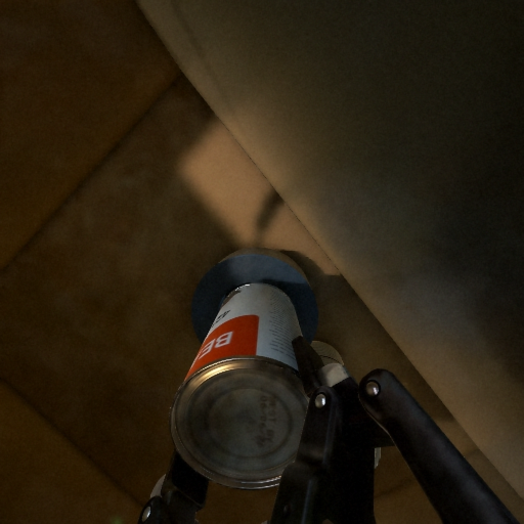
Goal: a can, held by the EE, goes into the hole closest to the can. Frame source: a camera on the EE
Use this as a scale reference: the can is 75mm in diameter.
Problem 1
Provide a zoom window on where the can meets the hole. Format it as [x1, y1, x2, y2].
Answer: [110, 200, 380, 470]
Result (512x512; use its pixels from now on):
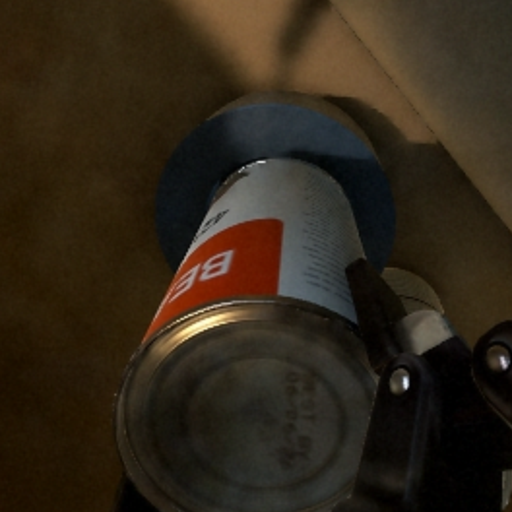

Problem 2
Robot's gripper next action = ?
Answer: Swing the can's tail end 3° to the left, pivoting on its leading end. Shift the can 4.9 mm to the left and 6.8 mm away from the viewer. Then slide it straight in.
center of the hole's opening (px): (272, 223)
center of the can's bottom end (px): (281, 228)
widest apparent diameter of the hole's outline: 138 px
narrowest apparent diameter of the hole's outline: 126 px
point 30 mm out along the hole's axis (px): (265, 251)
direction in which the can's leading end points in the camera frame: [0.02, -0.20, 0.98]
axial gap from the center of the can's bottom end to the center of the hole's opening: 16.3 mm
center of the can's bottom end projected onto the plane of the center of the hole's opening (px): (283, 214)
